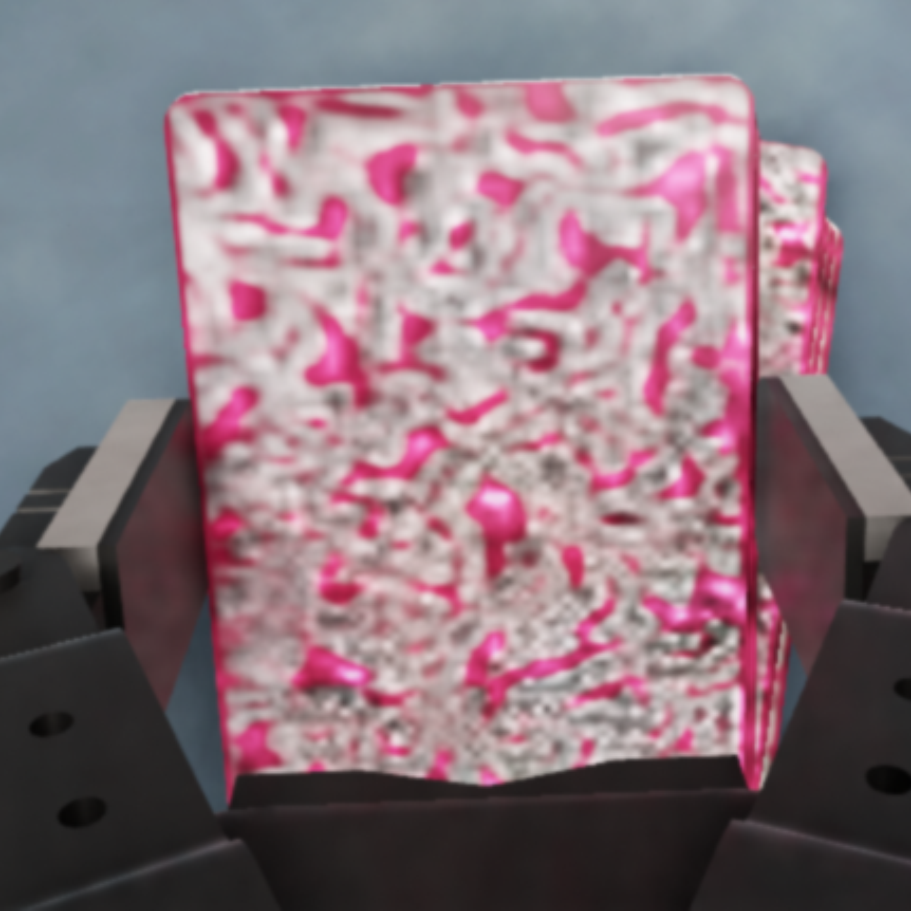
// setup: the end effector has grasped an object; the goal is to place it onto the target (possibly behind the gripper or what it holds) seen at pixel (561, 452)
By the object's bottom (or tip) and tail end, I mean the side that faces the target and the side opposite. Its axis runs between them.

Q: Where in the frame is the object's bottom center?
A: (489, 509)
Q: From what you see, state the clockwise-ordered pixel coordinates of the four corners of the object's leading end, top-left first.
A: (181, 131), (759, 104), (753, 834), (255, 858)
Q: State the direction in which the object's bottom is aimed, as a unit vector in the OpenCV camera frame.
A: [-0.02, -0.27, 0.96]
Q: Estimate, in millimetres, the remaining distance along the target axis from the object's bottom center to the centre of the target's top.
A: Hard to tell when looking along the axis: roughly 5 to 24 mm. A look from the side would help.
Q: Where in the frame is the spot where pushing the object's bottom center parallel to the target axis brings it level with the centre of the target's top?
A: (489, 516)
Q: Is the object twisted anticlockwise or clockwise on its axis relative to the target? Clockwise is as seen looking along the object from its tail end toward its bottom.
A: Anticlockwise
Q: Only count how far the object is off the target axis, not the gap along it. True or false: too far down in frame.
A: True
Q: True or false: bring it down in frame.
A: False
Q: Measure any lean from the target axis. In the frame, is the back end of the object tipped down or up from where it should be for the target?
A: down
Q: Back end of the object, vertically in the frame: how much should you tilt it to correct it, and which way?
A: 29°, up
